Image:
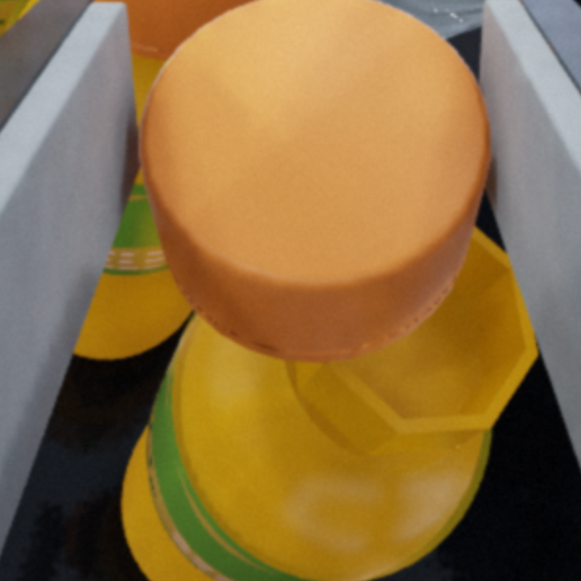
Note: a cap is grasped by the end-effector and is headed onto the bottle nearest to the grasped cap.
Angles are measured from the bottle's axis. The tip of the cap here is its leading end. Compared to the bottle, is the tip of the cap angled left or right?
Right.
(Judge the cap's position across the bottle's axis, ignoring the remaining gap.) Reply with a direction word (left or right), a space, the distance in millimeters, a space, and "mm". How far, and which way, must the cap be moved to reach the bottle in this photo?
right 15.2 mm
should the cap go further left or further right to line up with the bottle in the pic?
further right
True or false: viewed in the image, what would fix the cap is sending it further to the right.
True
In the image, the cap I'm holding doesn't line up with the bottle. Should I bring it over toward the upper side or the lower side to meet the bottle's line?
lower
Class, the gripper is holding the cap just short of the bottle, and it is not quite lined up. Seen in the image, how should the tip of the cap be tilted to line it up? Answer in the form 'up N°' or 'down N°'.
up 4°
